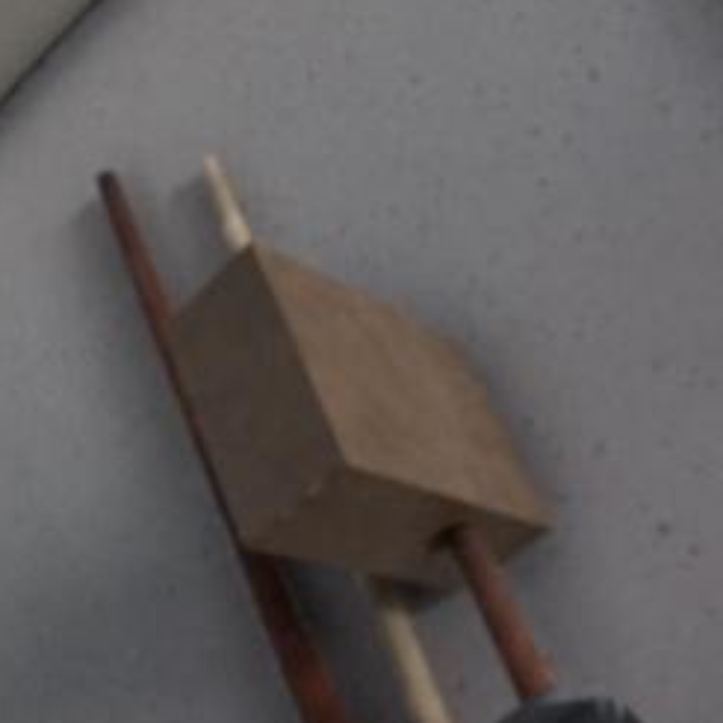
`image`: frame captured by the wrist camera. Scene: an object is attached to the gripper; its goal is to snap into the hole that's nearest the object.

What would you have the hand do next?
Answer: Move the object 1.8 mm left and 1.7 mm away from the camera. Then guide it straight in.
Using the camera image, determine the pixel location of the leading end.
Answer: (461, 533)
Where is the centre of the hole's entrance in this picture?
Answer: (448, 538)
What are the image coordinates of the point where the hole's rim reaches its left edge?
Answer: (424, 549)
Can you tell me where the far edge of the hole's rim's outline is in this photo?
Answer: (453, 548)
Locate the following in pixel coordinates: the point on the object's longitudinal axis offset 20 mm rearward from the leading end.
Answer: (520, 659)
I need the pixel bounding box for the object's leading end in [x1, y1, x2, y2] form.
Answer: [444, 523, 477, 542]
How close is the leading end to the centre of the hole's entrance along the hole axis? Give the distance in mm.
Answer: 0.8 mm
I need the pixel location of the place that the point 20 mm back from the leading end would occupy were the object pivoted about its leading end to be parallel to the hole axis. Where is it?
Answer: (519, 659)
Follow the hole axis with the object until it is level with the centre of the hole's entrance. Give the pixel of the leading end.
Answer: (458, 528)
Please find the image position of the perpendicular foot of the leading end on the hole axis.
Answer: (450, 543)
